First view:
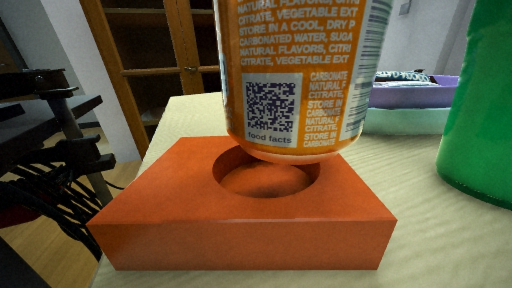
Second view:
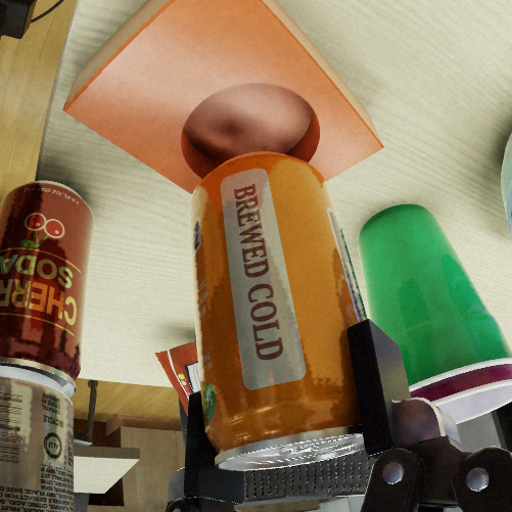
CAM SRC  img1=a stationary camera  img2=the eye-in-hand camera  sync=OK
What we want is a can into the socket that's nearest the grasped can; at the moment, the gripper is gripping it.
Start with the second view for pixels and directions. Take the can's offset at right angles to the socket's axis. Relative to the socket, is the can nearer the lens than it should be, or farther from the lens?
Farther
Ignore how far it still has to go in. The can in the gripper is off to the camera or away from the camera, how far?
Away from the camera, 13.6 mm.
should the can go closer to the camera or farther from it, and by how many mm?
closer to the camera, 13.6 mm
